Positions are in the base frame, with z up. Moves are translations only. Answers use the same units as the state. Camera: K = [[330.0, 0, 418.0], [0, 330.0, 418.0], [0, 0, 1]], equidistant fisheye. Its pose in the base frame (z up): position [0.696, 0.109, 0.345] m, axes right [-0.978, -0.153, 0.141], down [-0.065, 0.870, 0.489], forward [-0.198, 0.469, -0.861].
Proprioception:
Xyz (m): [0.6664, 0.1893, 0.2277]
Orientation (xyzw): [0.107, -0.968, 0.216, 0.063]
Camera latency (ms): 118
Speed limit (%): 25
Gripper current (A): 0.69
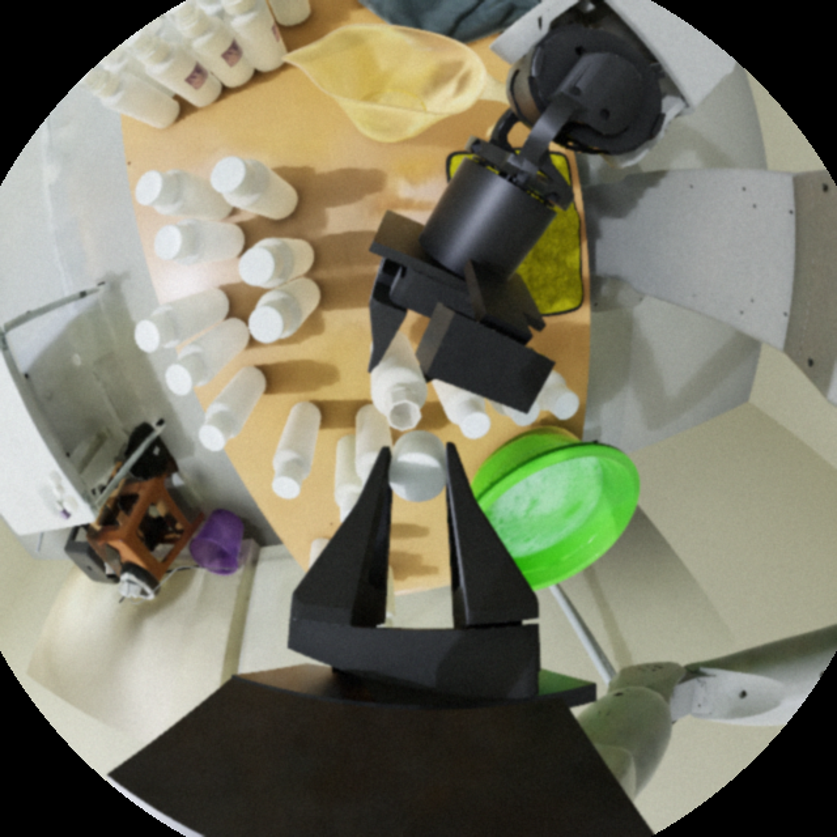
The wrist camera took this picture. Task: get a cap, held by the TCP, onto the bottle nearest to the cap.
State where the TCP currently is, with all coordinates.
[0.6664, 0.1893, 0.2277]
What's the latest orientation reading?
[0.107, -0.968, 0.216, 0.063]
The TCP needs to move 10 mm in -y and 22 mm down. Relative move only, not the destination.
[0.0000, -0.0100, -0.0220]
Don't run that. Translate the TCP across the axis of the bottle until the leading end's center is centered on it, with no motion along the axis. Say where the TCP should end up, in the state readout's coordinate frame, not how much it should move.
[0.6703, 0.1879, 0.2277]
